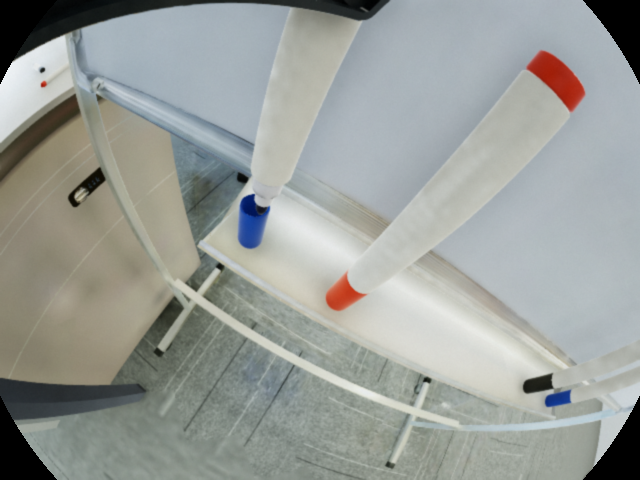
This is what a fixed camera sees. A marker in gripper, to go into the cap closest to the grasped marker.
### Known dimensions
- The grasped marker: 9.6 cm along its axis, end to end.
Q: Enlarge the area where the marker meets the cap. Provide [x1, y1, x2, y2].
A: [200, 130, 340, 270]
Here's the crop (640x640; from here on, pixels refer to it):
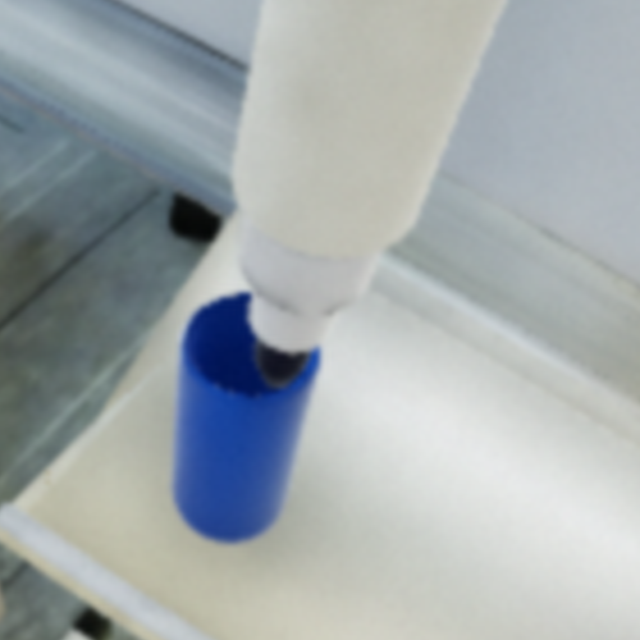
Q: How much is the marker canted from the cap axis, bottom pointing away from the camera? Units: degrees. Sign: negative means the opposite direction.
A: 2
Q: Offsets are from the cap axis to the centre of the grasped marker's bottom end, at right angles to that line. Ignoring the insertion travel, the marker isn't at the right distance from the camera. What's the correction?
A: Move it farther from the camera.
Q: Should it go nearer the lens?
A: No
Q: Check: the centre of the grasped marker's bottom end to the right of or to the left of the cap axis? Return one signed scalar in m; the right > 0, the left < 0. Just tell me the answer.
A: 0.0021
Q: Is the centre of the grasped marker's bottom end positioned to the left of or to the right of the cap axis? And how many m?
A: 0.0021 m right
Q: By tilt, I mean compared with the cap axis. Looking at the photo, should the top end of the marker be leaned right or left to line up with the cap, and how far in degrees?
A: Left, 2°
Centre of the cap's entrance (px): (251, 345)
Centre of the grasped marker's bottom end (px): (275, 380)
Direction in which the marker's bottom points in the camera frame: [-0.34, 0.45, 0.83]
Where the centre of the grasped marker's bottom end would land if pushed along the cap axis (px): (272, 396)
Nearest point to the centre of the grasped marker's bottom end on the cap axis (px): (253, 328)
